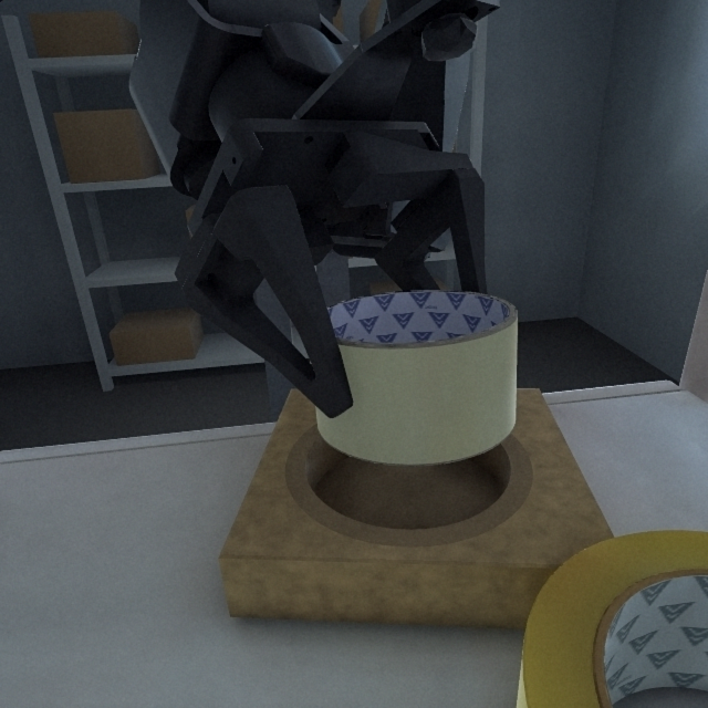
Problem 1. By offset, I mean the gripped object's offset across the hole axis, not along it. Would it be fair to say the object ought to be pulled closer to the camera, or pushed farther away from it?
pulled
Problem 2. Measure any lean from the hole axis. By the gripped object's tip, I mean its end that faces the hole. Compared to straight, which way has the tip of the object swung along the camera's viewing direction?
Toward the camera
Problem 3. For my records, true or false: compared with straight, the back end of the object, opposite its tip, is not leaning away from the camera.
False
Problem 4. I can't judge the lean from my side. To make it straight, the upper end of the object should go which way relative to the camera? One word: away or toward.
toward
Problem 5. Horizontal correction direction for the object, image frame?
left
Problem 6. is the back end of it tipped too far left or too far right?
left
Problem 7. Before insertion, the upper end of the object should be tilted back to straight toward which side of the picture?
Right
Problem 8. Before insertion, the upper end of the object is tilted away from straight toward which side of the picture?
Left
